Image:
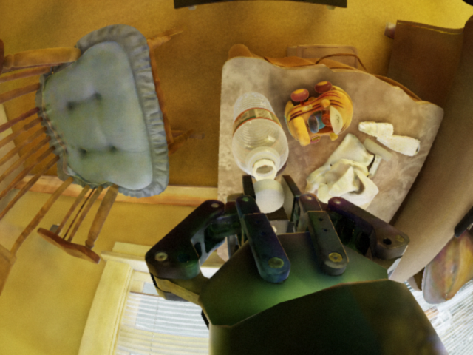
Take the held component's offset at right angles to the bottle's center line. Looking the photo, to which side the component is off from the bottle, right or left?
Left

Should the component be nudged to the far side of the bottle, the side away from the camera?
Yes

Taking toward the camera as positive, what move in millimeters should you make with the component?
-6 mm

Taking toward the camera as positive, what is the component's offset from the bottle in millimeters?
6 mm
